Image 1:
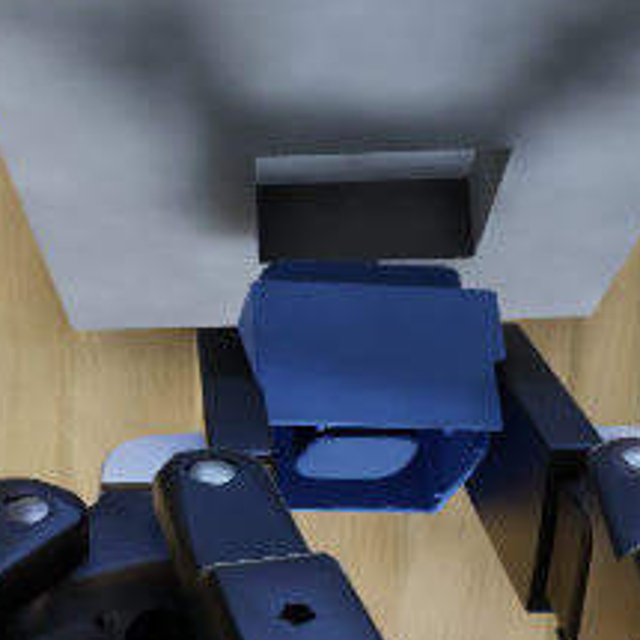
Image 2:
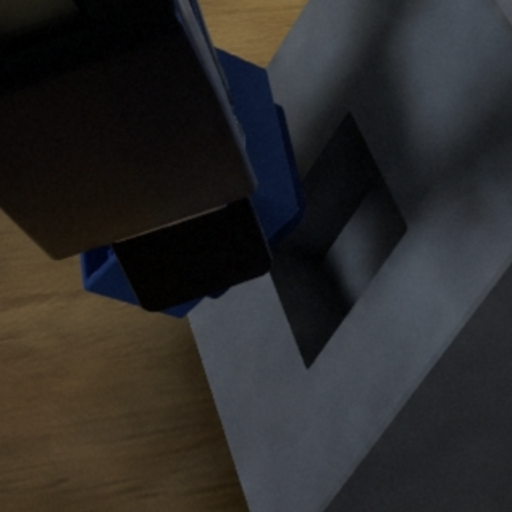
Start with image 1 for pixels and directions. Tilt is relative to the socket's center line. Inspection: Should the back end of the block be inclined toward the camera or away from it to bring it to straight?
The back end should be inclined 6° away from the camera.
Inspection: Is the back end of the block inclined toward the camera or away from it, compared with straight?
The back end is inclined 6° toward the camera.
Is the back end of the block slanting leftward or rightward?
It slants rightward.
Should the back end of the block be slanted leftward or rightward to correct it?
It should be slanted leftward.
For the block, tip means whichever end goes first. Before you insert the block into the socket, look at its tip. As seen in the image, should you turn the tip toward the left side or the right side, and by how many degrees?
The right side, 2 degrees
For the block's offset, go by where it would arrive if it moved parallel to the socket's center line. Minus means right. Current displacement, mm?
5 mm
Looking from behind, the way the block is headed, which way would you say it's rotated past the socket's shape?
Clockwise.
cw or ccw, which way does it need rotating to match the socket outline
ccw
